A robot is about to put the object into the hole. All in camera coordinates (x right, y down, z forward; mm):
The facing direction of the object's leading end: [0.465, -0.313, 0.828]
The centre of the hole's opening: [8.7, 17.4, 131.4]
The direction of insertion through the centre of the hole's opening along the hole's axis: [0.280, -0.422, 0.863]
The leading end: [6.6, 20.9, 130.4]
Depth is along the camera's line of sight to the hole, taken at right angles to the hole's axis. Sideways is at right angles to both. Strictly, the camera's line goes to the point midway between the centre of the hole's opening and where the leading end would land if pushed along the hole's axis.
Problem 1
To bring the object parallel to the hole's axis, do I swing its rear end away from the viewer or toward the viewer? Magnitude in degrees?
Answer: away, 1 deg
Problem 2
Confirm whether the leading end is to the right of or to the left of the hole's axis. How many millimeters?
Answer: left, 0.5 mm
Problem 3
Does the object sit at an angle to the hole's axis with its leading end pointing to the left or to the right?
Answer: right
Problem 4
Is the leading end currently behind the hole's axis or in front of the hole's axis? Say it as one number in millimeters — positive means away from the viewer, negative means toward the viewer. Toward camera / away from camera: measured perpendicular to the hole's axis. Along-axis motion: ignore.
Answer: +3.0
